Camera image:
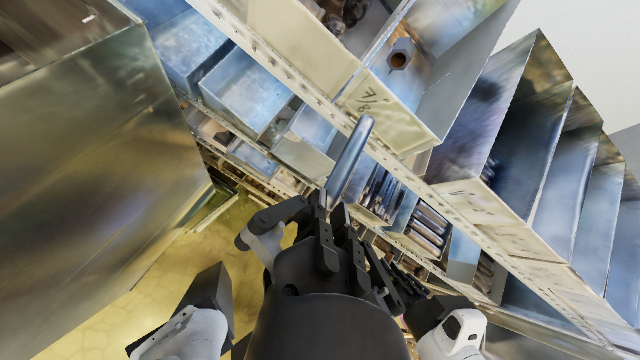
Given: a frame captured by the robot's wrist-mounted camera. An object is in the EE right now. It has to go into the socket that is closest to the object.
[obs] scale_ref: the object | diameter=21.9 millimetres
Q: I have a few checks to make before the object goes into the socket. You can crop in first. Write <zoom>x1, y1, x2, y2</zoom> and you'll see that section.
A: <zoom>290, 10, 460, 180</zoom>
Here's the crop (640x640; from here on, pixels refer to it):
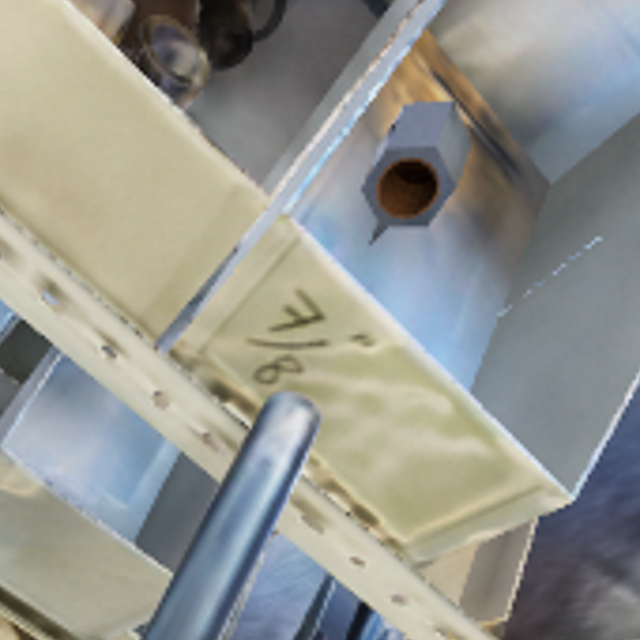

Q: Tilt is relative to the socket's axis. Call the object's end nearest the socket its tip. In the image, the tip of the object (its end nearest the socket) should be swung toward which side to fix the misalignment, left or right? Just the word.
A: left

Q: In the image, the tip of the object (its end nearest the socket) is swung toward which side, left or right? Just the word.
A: right

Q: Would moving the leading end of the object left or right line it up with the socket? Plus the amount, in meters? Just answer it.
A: right, 0.0088 m

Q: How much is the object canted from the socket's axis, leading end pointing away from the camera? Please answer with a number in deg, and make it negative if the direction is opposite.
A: -8

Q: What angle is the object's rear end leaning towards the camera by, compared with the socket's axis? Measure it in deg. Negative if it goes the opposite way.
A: -8
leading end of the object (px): (293, 411)

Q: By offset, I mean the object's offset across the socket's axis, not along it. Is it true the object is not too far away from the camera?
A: Yes
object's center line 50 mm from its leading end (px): (232, 534)
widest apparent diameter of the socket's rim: 60 px
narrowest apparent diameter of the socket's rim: 53 px
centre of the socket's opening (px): (407, 189)
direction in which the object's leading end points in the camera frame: [0.45, -0.86, 0.23]
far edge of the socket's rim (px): (396, 215)
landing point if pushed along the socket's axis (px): (393, 166)
